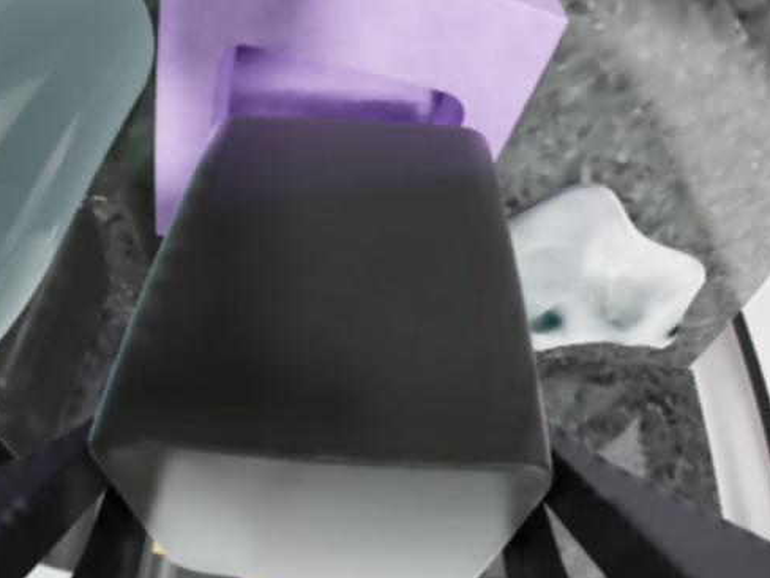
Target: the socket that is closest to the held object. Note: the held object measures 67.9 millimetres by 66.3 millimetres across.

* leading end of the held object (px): [347, 226]
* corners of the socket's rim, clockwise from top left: [220, 39], [472, 100], [399, 256], [203, 213]
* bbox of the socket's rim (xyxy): [203, 39, 472, 256]
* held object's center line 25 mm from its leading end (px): [340, 294]
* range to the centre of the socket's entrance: 17.4 cm
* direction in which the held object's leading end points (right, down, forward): [0.07, -0.72, 0.69]
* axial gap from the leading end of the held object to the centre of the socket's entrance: 2.52 cm
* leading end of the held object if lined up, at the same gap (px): [312, 221]
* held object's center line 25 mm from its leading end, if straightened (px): [339, 301]

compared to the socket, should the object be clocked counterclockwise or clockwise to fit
clockwise

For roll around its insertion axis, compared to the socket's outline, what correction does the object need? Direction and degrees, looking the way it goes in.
Clockwise 13°

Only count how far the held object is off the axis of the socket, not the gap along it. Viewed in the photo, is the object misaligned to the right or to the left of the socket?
Right

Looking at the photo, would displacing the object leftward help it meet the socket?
Yes

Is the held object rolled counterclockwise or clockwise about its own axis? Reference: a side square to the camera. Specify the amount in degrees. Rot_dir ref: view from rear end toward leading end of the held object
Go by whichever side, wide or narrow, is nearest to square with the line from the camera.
3° counterclockwise

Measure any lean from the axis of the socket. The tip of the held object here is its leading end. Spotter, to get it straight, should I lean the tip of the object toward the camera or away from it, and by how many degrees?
Toward the camera, 6°

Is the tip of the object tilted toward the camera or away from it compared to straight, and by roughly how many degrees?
Away from the camera, 6°
